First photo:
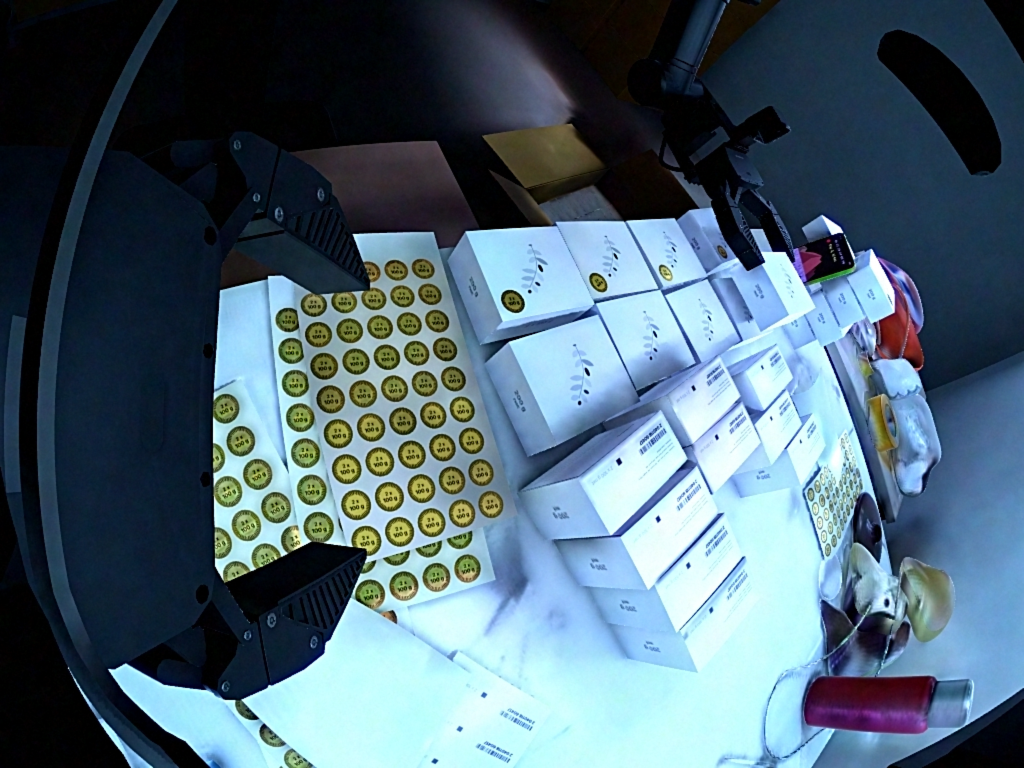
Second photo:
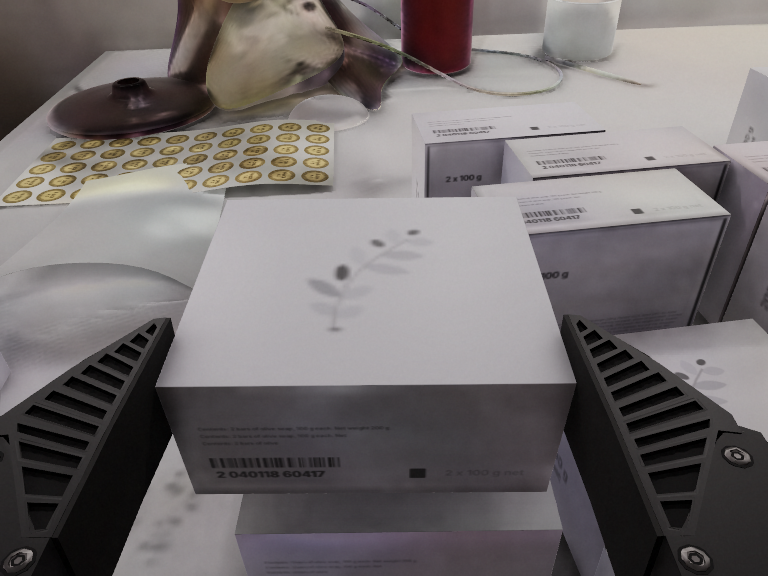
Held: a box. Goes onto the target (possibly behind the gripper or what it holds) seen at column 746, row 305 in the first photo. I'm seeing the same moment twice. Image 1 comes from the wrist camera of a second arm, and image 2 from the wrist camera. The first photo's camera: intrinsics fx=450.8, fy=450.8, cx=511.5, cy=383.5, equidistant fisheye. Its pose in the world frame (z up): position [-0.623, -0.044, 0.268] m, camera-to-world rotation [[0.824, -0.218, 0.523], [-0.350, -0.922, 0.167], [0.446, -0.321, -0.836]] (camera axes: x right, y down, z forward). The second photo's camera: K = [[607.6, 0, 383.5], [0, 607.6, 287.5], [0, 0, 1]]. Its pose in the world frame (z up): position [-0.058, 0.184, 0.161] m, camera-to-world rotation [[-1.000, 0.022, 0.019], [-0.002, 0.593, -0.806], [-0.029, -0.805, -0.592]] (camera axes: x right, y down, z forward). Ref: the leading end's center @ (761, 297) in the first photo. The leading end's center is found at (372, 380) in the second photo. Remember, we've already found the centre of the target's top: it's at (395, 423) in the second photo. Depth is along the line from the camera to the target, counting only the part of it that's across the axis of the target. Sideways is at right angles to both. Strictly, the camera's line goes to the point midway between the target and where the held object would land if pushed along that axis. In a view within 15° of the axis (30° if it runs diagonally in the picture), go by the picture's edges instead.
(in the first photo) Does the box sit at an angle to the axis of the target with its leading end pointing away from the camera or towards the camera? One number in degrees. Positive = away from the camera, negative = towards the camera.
0
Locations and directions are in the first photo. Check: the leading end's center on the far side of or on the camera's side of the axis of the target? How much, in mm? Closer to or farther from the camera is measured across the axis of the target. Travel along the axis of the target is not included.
7.6 mm to the far side
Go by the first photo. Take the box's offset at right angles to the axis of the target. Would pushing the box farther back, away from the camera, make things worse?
Yes
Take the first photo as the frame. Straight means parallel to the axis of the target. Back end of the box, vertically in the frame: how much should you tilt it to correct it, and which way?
3°, down
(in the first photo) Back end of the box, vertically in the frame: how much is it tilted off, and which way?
3°, up
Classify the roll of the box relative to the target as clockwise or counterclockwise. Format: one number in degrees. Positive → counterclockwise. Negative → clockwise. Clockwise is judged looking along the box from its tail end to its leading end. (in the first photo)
0
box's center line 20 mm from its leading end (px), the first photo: (772, 290)
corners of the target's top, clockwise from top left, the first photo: (714, 278), (748, 275), (774, 330), (743, 341)
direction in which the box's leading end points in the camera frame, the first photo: [-0.42, 0.36, 0.83]
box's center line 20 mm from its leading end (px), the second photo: (371, 338)
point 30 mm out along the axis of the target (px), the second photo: (394, 363)
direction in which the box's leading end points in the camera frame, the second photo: [0.01, 0.77, 0.63]
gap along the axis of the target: 22.7 mm
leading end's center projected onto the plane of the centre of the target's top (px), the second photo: (375, 424)
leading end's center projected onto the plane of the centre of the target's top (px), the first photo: (748, 305)
